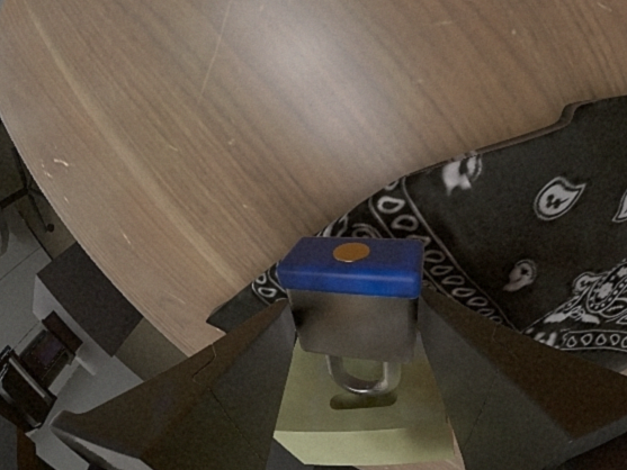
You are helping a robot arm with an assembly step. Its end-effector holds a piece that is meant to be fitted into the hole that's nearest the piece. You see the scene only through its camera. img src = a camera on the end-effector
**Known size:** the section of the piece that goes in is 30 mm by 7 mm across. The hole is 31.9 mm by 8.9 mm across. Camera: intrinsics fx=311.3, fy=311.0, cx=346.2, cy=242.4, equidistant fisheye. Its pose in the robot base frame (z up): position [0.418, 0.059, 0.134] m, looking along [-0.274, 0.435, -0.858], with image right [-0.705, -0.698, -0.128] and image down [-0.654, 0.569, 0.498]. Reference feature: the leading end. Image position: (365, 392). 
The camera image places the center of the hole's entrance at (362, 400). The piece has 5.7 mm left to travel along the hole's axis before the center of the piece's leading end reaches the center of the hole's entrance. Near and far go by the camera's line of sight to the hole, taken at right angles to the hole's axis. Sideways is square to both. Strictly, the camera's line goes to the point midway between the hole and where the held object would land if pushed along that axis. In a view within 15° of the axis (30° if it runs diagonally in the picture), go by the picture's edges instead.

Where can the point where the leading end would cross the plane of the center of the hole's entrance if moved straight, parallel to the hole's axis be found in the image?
(369, 399)
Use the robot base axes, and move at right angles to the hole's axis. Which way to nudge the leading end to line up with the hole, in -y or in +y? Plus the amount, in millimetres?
+y, 2.7 mm
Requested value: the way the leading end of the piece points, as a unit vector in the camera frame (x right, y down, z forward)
[0.10, 0.88, 0.46]
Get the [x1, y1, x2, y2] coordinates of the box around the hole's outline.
[329, 389, 397, 409]
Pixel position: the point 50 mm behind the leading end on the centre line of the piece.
(356, 306)
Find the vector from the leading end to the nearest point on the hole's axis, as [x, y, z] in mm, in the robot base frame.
[1.3, 2.7, 0.2]
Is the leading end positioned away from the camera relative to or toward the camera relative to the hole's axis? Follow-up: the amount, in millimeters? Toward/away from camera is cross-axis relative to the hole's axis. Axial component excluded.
Toward, 1.3 mm
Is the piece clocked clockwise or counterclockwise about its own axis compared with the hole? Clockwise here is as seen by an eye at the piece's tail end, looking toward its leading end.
Clockwise
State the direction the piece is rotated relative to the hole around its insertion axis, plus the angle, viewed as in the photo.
clockwise, 6.9°
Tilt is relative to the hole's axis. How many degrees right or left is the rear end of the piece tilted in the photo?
12.5° right.
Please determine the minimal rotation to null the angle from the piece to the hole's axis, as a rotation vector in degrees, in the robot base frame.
[-1, -2, 13]
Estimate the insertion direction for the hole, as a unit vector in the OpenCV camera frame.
[0.32, 0.84, 0.44]
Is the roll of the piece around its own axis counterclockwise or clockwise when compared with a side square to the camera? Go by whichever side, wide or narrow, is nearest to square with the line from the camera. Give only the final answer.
Clockwise
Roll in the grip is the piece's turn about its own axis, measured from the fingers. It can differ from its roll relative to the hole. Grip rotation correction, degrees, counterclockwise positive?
+14.7°
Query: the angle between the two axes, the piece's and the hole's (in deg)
13.4°
